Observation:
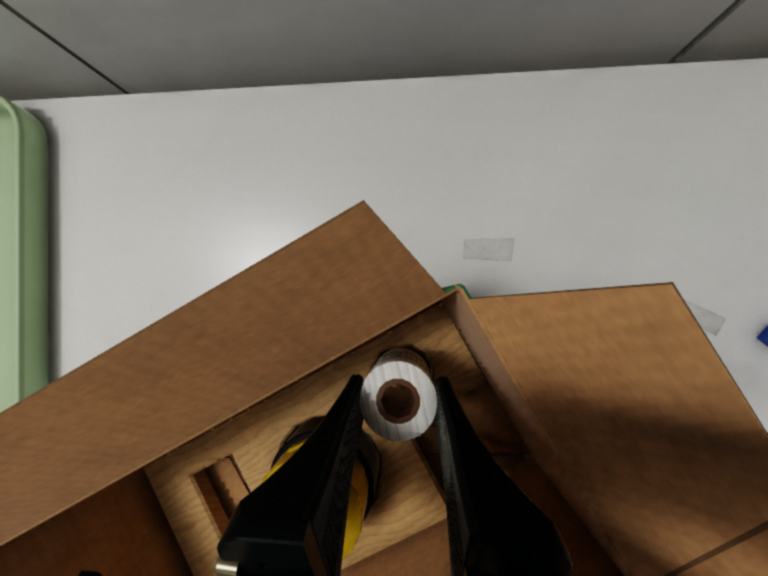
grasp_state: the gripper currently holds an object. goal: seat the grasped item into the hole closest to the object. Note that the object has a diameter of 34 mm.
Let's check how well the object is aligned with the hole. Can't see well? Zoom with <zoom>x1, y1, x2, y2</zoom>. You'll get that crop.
<zoom>350, 350, 460, 460</zoom>
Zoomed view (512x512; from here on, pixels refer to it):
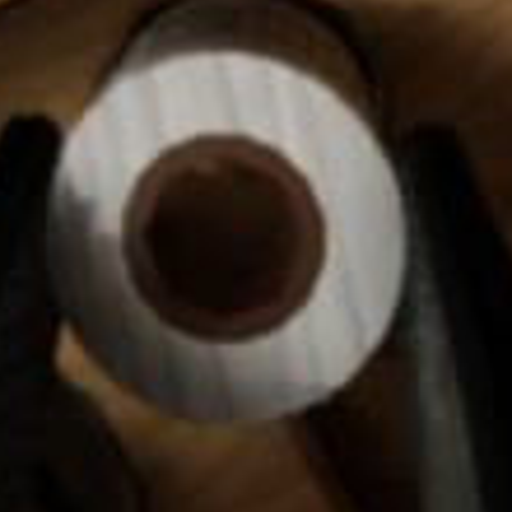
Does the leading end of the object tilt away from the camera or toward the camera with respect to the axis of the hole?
away
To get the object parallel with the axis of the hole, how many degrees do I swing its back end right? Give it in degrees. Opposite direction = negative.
0
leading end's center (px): (237, 127)
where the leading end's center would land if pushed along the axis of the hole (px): (238, 119)
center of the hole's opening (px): (241, 121)
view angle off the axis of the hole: 16°
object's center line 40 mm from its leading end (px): (225, 218)
